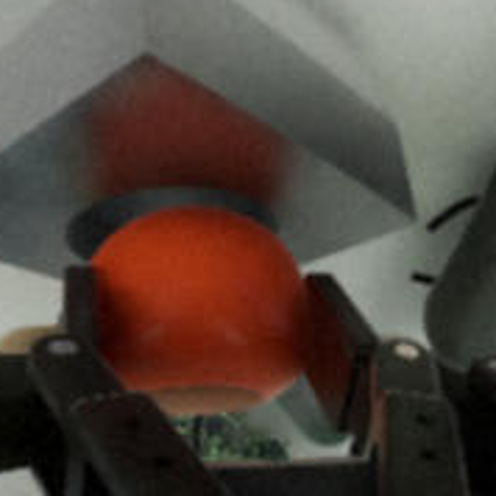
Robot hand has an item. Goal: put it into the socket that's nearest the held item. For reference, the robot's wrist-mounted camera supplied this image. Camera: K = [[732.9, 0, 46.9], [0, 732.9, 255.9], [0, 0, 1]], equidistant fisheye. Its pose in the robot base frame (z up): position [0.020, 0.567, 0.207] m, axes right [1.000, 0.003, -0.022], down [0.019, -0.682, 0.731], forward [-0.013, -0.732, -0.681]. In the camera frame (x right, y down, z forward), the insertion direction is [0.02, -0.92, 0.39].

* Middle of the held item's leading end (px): [189, 232]
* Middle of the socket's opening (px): [172, 237]
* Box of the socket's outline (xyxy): [64, 186, 278, 276]
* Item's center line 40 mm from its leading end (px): [194, 385]
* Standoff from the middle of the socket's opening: 1 mm
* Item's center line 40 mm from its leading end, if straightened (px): [197, 386]
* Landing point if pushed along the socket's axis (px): [189, 229]

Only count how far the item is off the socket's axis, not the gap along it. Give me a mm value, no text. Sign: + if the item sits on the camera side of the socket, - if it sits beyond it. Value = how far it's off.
4

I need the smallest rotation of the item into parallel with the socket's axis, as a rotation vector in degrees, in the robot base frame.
[1, 1, 0]

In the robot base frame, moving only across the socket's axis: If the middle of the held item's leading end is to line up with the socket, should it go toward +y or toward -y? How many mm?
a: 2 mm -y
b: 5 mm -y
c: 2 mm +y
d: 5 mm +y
b

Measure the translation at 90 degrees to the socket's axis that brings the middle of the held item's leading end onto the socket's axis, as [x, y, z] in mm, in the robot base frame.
[-3.8, -4.5, -1.7]

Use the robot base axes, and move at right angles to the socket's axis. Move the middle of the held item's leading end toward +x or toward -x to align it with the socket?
-x

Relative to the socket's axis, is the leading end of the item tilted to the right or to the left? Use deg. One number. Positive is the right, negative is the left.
1

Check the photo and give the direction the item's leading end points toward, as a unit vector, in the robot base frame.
[0.02, 0.32, -0.95]

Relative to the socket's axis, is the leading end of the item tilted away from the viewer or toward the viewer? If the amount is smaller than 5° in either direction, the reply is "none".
none

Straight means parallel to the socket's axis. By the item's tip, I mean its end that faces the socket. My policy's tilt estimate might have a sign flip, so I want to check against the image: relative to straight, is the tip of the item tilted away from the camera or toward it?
The tip is tilted away from the camera.
